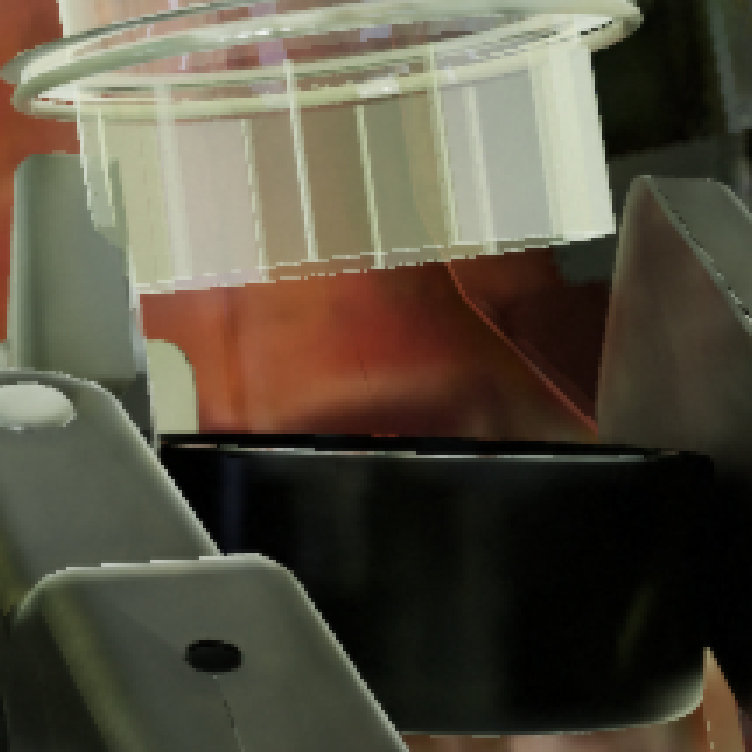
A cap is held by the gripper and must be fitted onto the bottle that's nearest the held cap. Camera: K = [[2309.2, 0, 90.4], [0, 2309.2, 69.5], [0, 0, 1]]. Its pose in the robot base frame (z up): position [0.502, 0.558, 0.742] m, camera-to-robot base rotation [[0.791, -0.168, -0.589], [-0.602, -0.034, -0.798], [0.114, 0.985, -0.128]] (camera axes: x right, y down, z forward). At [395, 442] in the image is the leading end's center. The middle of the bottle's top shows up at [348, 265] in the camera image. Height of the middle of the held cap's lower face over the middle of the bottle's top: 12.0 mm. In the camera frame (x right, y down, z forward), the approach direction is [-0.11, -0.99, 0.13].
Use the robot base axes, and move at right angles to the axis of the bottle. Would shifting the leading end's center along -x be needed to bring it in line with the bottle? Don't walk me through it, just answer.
Yes
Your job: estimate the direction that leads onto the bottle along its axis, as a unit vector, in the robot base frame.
[0.00, 0.00, -1.00]
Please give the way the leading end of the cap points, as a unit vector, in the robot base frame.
[0.12, -0.08, -0.99]
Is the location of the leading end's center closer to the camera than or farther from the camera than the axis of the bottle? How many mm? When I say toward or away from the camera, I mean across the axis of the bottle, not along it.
Unclear from this view: somewhere between 7.0 mm closer and 23.0 mm farther. A closer look or another angle would help.
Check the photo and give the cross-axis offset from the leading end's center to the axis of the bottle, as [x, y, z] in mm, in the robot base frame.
[-1.4, 0.8, 0.0]
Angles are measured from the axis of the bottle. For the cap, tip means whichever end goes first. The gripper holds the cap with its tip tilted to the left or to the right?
The tip is tilted to the right.
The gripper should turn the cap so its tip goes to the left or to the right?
So the tip goes to the left.
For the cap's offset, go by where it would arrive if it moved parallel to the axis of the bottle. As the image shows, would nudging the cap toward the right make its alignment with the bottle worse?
Yes
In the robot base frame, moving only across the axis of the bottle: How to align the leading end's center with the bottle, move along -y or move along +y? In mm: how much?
+y, 0.8 mm
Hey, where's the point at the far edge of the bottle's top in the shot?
[350, 272]
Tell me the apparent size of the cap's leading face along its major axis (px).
620 px
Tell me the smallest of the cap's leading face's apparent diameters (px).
23 px
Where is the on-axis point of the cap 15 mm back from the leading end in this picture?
[392, 673]
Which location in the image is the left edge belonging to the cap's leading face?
[91, 431]
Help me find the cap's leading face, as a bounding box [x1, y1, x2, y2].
[91, 428, 711, 458]
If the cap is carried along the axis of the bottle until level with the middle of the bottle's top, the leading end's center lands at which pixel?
[372, 262]
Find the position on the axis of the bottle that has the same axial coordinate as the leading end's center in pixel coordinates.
[371, 444]
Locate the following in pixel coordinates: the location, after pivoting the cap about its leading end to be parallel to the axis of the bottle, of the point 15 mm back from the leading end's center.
[425, 672]
